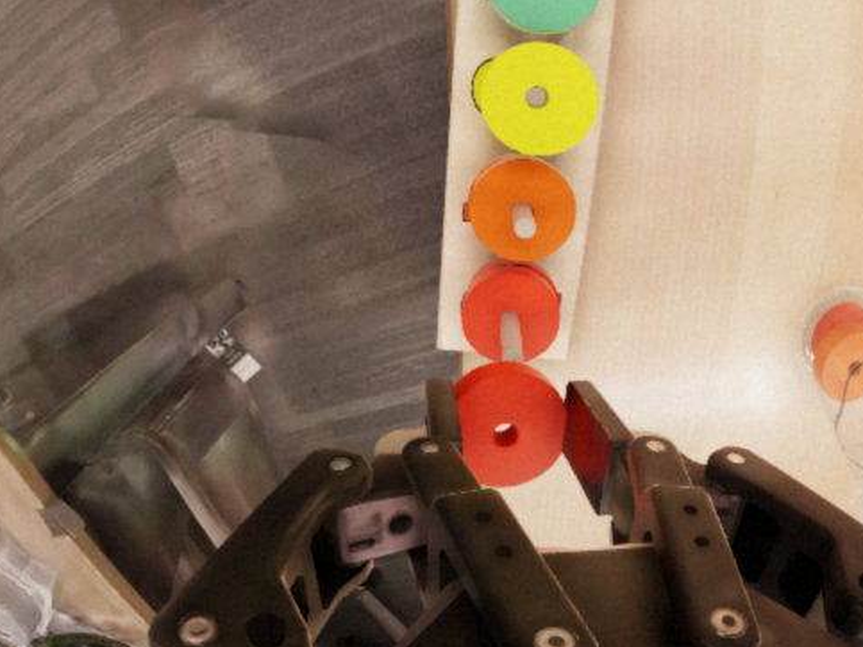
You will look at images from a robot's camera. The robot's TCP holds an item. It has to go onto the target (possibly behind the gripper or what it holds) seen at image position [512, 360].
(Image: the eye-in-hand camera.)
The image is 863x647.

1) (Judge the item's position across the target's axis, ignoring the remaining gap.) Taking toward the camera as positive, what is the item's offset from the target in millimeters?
-8.6 mm
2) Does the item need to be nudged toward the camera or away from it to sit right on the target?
Toward it
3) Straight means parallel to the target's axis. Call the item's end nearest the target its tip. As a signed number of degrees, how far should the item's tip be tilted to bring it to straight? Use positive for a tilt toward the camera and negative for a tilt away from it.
+6.5°
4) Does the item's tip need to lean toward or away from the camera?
It needs to lean toward the camera.
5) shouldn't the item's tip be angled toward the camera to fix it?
yes
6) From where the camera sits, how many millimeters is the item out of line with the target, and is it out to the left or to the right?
4.2 mm, to the left
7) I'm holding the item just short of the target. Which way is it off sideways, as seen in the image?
Left.
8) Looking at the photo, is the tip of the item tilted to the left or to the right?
To the left.
